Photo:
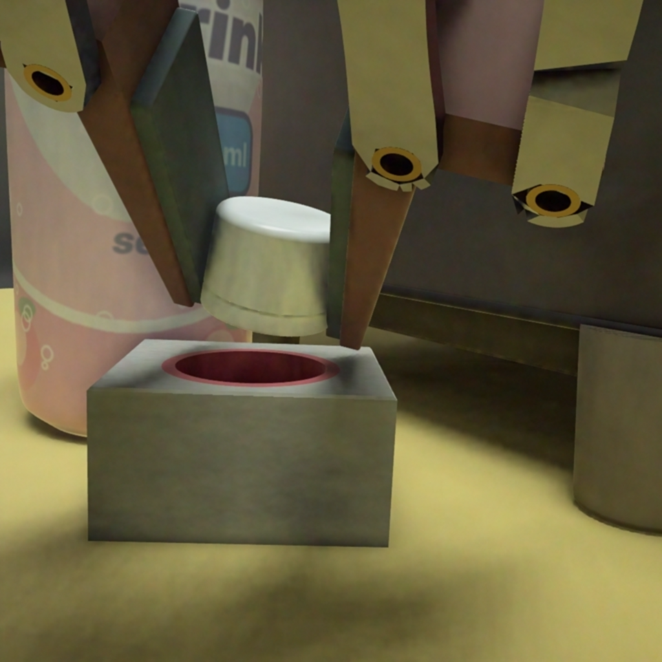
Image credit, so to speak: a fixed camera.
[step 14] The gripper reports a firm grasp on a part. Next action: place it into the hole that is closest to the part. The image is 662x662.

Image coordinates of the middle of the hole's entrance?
(251, 365)
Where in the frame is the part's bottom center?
(266, 310)
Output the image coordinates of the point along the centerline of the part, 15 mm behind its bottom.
(279, 238)
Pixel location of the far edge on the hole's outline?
(252, 351)
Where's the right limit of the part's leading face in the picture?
(330, 320)
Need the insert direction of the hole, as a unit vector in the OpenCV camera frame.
[-0.04, 0.99, 0.16]
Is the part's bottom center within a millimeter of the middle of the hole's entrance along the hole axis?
No
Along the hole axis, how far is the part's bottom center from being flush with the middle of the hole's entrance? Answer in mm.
11.6 mm
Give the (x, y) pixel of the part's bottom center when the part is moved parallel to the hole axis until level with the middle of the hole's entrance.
(264, 366)
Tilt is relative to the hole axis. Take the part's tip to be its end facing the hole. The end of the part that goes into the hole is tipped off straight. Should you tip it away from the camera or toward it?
toward
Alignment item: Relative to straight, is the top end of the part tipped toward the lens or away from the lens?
The top end is tipped 12° toward the lens.
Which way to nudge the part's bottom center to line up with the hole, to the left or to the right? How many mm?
Left, 2.6 mm
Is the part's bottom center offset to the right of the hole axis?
Yes
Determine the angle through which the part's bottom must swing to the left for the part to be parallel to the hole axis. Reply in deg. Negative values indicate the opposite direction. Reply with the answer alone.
-8
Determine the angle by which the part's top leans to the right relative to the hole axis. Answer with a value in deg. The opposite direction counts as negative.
8
